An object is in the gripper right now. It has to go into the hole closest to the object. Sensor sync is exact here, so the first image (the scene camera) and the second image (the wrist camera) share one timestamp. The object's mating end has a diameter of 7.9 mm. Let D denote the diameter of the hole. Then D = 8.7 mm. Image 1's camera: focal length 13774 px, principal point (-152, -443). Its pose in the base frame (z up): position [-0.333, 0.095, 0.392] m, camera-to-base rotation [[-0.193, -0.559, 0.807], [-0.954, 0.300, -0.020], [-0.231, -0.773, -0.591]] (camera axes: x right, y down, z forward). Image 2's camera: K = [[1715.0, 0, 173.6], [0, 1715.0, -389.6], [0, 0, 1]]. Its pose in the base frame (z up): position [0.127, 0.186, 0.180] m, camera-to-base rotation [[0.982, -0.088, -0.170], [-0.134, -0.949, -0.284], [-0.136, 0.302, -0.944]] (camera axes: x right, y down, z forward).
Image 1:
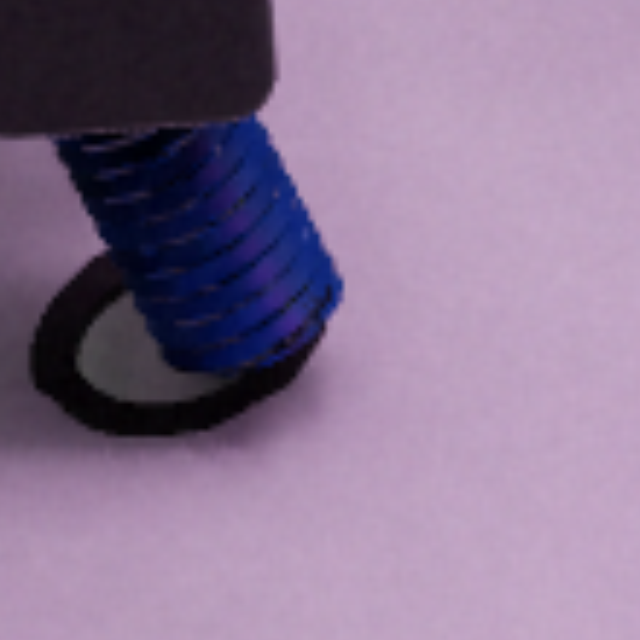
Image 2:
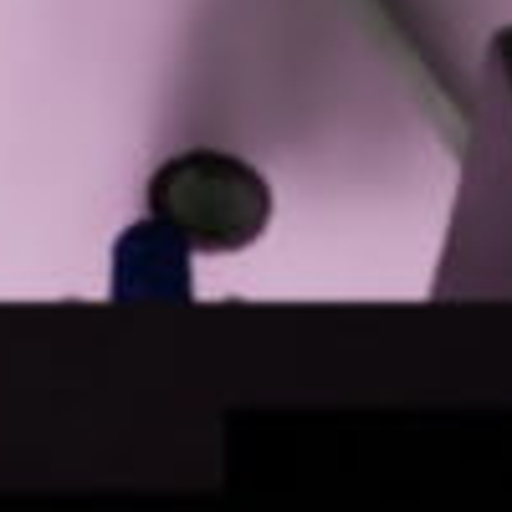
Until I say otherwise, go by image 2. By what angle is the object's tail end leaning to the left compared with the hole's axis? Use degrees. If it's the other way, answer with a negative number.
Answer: -7
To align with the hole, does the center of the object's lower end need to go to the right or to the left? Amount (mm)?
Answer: right, 4.6 mm
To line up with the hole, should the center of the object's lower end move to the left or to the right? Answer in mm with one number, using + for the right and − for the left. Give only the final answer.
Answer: 4.6
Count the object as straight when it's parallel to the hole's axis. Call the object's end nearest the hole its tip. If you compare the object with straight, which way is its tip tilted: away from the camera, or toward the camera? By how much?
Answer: Away from the camera, 12 degrees
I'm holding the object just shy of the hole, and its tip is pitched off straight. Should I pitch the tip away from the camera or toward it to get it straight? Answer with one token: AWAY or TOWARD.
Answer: TOWARD
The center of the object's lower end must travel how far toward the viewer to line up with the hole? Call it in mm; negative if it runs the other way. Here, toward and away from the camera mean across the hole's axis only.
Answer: 4.4
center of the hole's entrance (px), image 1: (178, 330)
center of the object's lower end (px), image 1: (254, 322)
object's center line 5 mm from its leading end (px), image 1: (204, 224)
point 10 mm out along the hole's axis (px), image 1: (124, 145)
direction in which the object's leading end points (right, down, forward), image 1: [0.41, 0.80, 0.44]
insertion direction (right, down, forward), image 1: [0.23, 0.77, 0.59]
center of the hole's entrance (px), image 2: (209, 203)
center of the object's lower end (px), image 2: (151, 254)
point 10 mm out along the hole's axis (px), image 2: (197, 270)
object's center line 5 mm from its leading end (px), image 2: (151, 280)
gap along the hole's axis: 4.0 mm
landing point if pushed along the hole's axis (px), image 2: (157, 228)
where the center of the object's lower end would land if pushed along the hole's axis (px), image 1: (275, 396)
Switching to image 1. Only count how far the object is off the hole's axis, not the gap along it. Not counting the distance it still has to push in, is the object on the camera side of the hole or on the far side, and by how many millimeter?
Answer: On the camera side, 5.6 mm.
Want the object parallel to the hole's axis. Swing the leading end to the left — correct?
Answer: yes
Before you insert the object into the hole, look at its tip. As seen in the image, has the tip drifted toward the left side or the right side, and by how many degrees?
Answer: The right side, 10 degrees
